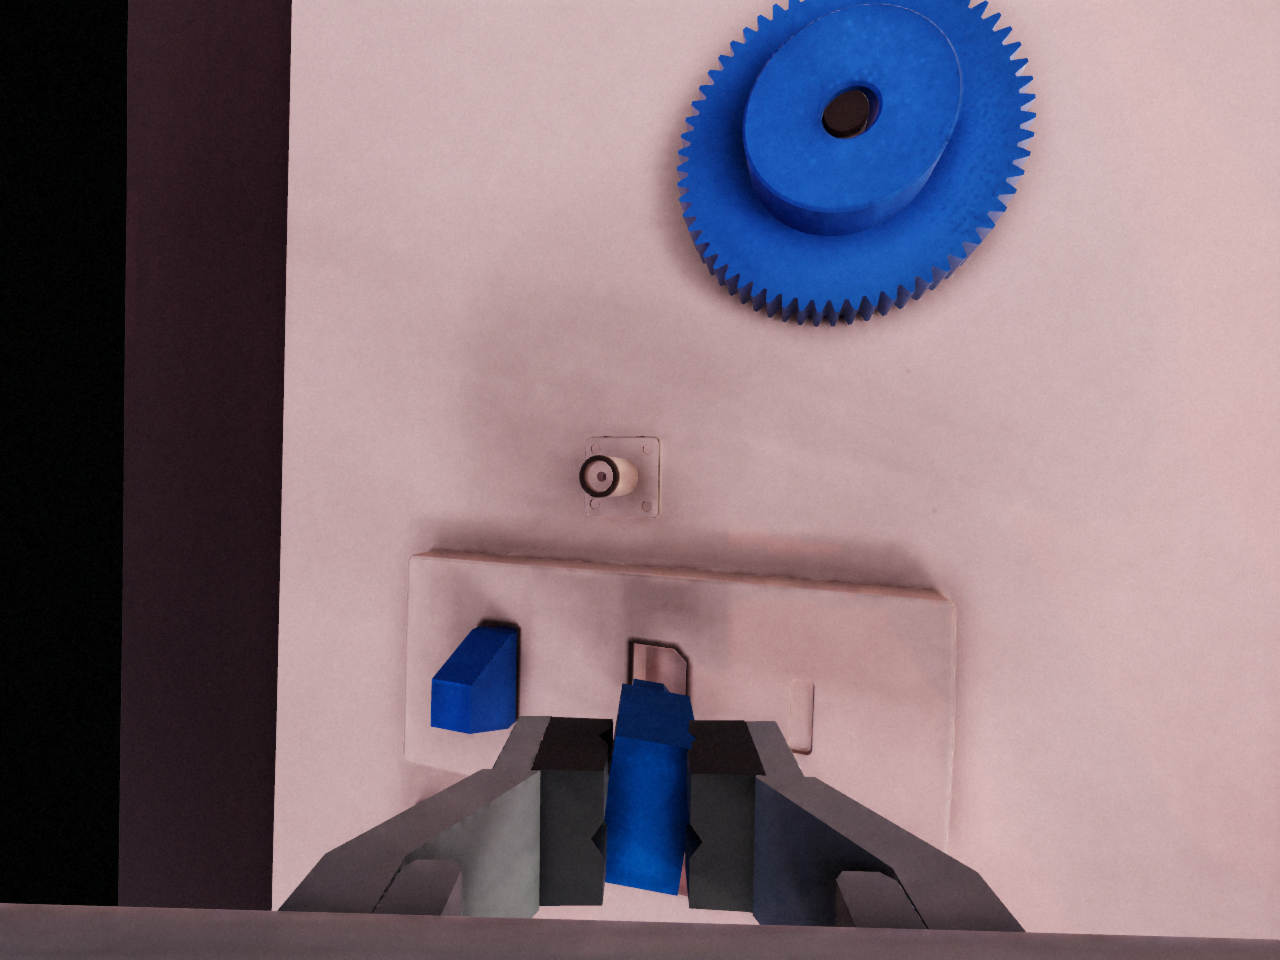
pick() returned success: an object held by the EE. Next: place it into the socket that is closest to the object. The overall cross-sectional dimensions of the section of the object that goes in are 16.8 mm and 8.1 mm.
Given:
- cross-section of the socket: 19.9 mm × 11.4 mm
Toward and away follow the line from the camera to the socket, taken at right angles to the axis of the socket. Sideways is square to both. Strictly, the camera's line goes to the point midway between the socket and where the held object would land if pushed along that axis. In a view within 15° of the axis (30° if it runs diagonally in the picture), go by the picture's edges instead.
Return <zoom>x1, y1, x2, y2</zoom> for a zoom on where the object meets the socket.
<zoom>450, 630, 730, 910</zoom>
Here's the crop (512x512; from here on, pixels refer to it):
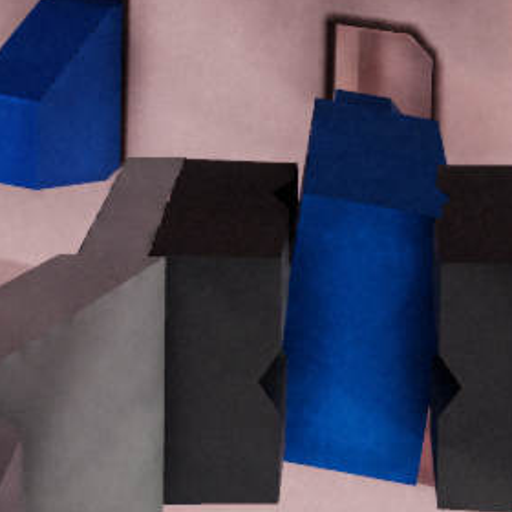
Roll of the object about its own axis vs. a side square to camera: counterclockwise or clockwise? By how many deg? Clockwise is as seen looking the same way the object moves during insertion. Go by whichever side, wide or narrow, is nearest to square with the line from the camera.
8.7° clockwise
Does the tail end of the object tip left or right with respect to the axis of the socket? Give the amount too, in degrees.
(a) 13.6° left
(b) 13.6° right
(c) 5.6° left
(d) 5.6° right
b
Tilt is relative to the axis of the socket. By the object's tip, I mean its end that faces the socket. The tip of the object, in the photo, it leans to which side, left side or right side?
left
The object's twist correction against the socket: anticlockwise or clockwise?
The twist correction is anticlockwise.
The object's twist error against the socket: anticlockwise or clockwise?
The twist error is clockwise.
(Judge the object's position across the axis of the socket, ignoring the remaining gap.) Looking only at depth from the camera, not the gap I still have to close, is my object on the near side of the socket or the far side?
It's on the far side.
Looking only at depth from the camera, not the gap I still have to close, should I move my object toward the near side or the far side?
Toward the near side.
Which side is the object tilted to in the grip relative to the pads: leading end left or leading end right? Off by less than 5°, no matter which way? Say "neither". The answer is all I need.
neither
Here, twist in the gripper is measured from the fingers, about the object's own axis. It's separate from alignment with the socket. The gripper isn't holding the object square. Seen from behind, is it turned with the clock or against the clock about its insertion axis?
It's turned with the clock.
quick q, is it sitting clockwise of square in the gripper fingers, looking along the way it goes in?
yes
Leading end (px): [359, 173]
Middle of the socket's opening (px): [380, 118]
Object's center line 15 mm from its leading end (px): [358, 259]
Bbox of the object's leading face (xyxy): [310, 89, 405, 252]
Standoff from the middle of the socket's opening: 9.5 mm
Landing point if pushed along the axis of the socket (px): [381, 134]
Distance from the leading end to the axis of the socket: 1.8 mm
